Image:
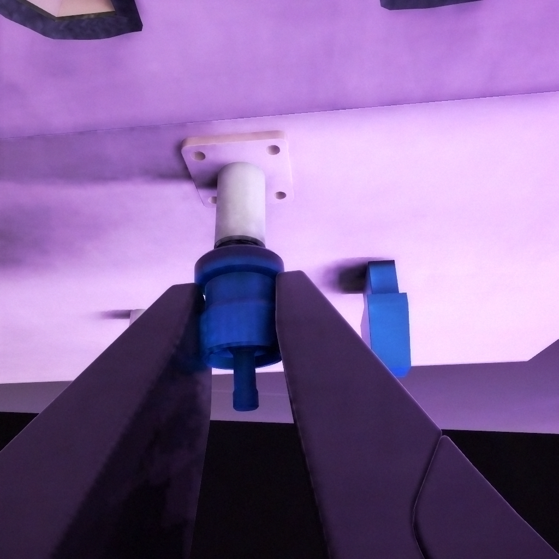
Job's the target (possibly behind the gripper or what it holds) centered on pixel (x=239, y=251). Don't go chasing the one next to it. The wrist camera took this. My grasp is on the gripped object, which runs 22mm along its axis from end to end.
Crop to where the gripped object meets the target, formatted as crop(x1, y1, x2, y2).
crop(130, 170, 380, 420)
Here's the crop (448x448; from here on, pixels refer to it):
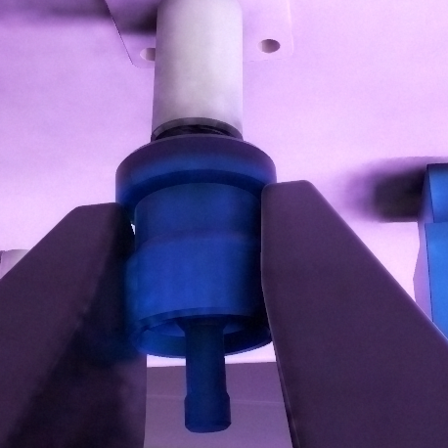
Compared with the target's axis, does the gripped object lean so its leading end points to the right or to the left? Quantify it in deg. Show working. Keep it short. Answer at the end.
Leading end at [196, 171]
20 mm back along its center line: [207, 404]
If it were straight, that would be at [191, 405]
The difference has a component of 16.1 px to the right
At about 13.21 px/mm, that's 16.1 / 13.21 = 1.2 mm
Its back end leans asin(1.2 / 20) = 3° that way, so its leading end points to the left
Answer: 3° left
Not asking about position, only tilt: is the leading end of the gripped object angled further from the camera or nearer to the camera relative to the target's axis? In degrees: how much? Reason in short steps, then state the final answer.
If it were straight, the gripped object would be seen about 62° from end-on
It's seen about 62° from end-on
Its back end leans 62 - 62 = 0°
Answer: 0°
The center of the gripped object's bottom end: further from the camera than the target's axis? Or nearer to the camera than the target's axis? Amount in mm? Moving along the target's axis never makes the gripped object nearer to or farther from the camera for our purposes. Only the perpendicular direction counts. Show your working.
Leading end at [196, 171], target at [196, 146]
Gap along the axis ≈ 3.5 mm
Pushed straight on, it lands at [197, 136]
Its miss has a component of 10.1 px nearer to the camera
Scale that way ≈ 5.55 px/mm
Offset = 10.1 / 5.55 = 1.8 mm
Answer: 1.8 mm nearer
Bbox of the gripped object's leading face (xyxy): [115, 130, 275, 206]
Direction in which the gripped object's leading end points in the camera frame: [-0.08, -0.90, 0.44]
